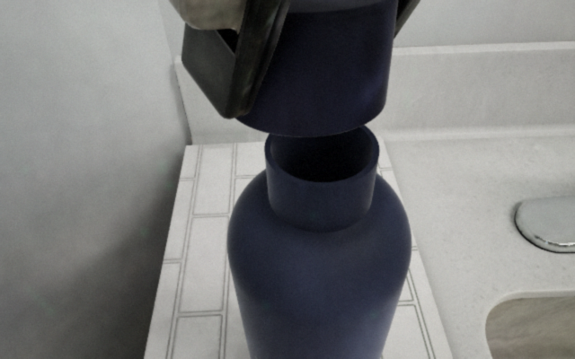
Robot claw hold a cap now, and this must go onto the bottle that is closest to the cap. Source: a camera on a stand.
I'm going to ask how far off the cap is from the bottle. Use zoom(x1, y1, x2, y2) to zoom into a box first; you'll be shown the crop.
zoom(160, 0, 500, 340)
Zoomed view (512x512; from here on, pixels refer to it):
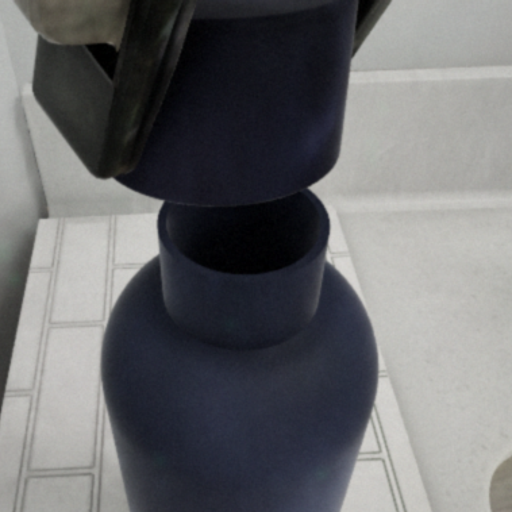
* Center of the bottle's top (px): (242, 219)
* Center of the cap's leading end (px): (218, 148)
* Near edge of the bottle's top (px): (242, 282)
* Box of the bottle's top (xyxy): [157, 168, 330, 281]
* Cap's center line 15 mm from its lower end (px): (217, 64)
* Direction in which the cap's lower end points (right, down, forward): [0.03, 0.81, 0.59]
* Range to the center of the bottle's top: 13.5 cm
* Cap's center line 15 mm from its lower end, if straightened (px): (218, 70)
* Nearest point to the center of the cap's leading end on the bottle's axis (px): (246, 125)
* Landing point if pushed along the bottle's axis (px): (218, 243)

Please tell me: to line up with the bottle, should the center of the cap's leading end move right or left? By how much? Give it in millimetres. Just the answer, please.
5 mm right

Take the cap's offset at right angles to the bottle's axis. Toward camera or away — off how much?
7 mm toward the camera.

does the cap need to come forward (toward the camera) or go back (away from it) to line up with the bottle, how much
back, 7 mm

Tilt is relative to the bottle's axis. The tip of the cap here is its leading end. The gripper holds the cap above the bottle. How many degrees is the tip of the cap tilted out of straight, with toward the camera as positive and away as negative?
+9°

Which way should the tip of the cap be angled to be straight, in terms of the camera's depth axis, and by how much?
Away from the camera, 9°
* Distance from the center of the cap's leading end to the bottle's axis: 9 mm
